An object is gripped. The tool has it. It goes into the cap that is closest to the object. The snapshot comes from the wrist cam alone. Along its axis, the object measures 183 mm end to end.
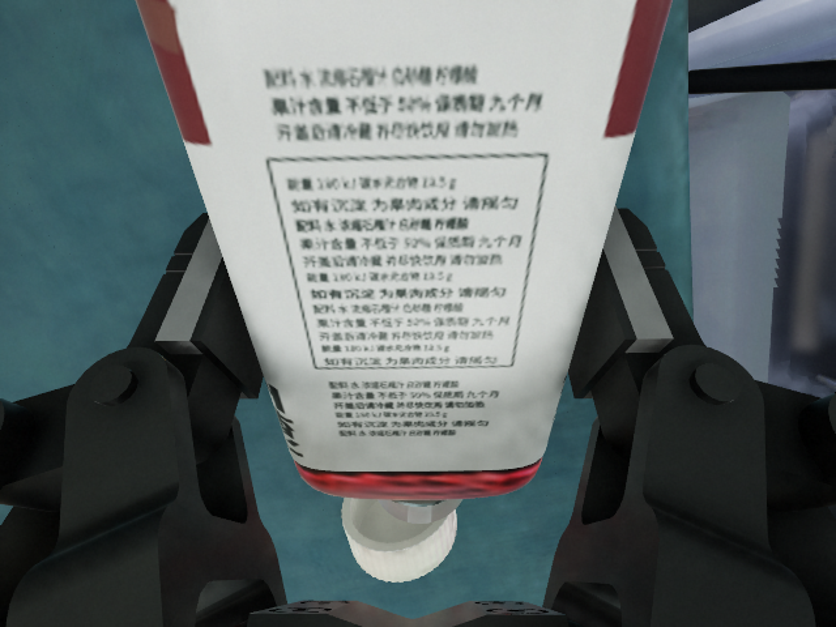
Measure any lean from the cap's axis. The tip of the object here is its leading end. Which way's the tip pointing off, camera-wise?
Away from the camera.
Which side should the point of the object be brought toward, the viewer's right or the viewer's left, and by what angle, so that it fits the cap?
The viewer's right, 5°
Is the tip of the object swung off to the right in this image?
No.
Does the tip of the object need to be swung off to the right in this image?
Yes.
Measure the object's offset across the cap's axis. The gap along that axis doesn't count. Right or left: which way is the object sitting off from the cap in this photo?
right
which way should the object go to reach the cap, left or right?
left
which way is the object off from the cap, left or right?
right
